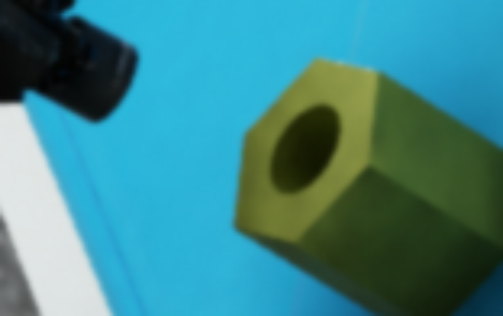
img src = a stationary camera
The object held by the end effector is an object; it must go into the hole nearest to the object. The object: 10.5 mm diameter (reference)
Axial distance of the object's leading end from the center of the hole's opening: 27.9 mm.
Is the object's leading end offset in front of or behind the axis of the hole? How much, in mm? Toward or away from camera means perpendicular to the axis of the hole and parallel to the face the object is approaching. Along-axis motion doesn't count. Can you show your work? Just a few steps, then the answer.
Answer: Leading end at x=112, y=84, hole at x=305, y=149
Gap along the axis ≈ 27.9 mm
Pushed straight in, it lands at x=278, y=186
Its miss has a component of 3.4 px away from the viewer
Scale that way ≈ 4.61 px/mm
Offset = 3.4 / 4.61 = 0.7 mm
So: Behind, 0.7 mm
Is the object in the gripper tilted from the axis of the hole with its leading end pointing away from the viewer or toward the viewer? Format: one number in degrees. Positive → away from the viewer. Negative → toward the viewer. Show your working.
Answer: If it were straight, the object would be seen about 58° from end-on
It's seen about 68° from end-on
Its tail end leans 68 - 58 = 10° away from the viewer, so its leading end points toward the viewer
So: -10
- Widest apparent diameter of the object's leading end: 88 px
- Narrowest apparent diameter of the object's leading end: 33 px
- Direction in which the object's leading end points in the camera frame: [0.80, 0.44, 0.42]
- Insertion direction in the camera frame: [0.69, 0.44, 0.57]
